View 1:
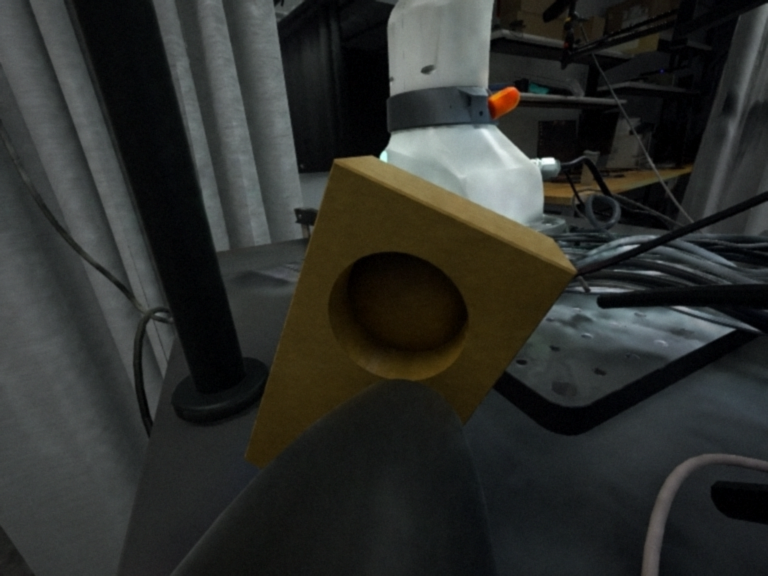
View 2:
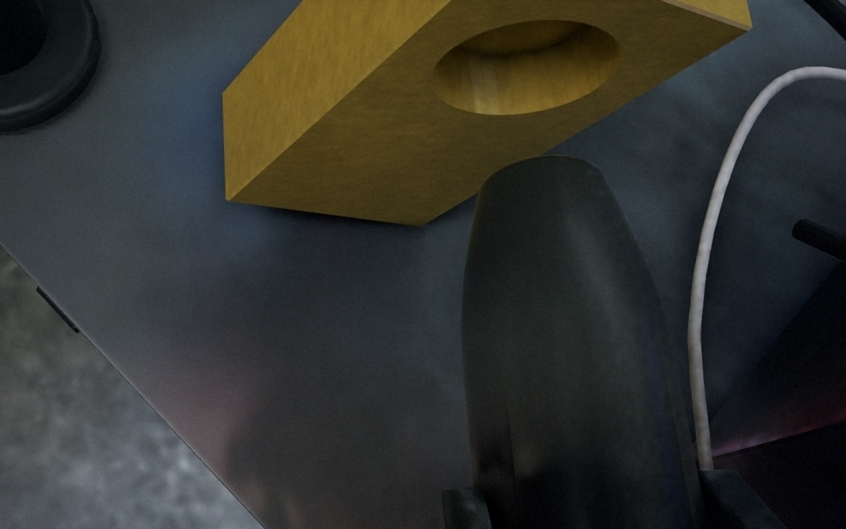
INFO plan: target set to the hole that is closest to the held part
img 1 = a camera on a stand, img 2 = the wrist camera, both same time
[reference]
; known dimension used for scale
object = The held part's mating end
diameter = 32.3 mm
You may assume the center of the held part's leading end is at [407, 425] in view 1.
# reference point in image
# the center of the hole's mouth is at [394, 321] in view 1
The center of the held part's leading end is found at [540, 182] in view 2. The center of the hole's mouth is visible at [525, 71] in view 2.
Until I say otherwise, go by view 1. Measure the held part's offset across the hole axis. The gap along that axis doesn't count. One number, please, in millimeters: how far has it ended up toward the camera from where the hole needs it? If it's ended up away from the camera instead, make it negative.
-15 mm
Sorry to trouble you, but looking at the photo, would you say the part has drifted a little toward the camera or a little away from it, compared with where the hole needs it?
away
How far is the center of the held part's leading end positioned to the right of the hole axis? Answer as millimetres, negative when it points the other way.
+11
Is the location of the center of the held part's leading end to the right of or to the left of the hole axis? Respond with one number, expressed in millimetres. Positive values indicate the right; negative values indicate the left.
+11
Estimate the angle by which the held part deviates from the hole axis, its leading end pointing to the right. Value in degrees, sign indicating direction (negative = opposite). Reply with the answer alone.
+3
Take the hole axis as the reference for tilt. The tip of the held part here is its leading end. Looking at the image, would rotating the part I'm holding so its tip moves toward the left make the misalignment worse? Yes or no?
No
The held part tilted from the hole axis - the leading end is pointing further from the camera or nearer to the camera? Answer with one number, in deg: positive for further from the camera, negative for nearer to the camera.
+5
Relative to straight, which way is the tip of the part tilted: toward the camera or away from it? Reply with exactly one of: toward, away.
away
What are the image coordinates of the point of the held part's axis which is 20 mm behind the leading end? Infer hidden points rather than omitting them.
[380, 501]
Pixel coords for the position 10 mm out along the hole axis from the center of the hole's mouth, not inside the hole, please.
[384, 341]
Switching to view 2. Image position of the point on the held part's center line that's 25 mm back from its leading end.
[556, 297]
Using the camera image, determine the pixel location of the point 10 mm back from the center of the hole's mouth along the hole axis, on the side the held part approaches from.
[532, 120]
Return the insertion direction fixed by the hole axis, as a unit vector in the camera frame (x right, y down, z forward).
[-0.09, -0.95, 0.29]
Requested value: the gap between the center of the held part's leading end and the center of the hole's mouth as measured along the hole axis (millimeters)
15
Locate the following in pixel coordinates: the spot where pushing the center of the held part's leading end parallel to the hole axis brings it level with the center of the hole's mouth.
[530, 114]
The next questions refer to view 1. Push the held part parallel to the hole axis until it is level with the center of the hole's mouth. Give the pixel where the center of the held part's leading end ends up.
[418, 383]
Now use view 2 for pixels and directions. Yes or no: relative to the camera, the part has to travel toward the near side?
Yes
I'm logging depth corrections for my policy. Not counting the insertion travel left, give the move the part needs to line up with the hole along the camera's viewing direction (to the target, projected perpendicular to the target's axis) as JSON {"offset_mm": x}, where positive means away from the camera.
{"offset_mm": -19}
